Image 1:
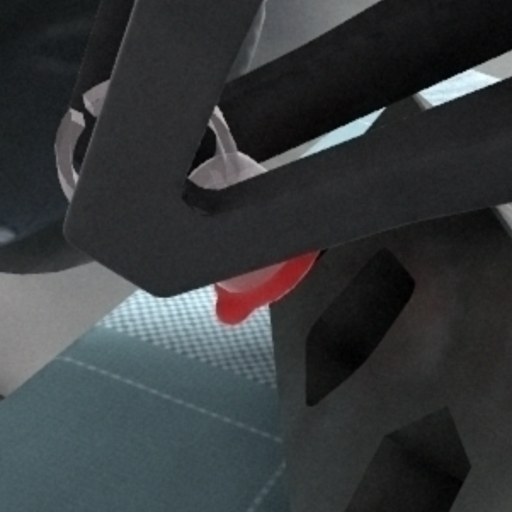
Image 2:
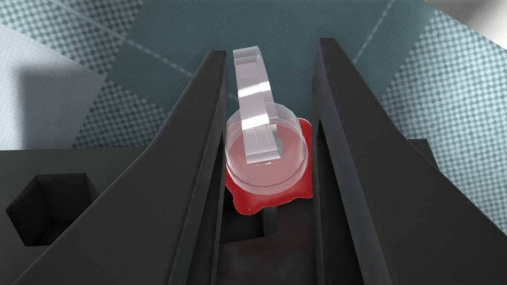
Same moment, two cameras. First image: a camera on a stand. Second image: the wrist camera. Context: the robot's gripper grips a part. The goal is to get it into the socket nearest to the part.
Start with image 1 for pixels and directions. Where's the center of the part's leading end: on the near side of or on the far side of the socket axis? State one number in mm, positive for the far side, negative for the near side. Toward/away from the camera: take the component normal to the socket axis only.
7.4
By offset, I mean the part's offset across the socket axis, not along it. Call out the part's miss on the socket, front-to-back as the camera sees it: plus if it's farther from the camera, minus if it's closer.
+7.4 mm
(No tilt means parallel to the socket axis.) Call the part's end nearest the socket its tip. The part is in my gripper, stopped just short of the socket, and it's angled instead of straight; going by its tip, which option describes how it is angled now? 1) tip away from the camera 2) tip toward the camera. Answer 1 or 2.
1
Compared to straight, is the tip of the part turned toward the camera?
No
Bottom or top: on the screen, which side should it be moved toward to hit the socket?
bottom
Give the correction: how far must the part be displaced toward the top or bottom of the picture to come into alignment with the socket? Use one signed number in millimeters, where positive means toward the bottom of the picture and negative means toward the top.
+2.7 mm
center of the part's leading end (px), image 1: [277, 249]
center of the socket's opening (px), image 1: [353, 322]
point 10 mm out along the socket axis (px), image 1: [294, 284]
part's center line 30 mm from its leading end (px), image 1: [93, 117]
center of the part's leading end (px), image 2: [269, 166]
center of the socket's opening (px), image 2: [228, 200]
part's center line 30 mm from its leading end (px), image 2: [249, 76]
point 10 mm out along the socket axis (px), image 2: [231, 173]
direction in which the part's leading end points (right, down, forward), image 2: [0.14, 0.53, 0.84]
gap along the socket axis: 12.4 mm
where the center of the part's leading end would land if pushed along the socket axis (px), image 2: [263, 199]
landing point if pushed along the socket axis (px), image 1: [347, 295]
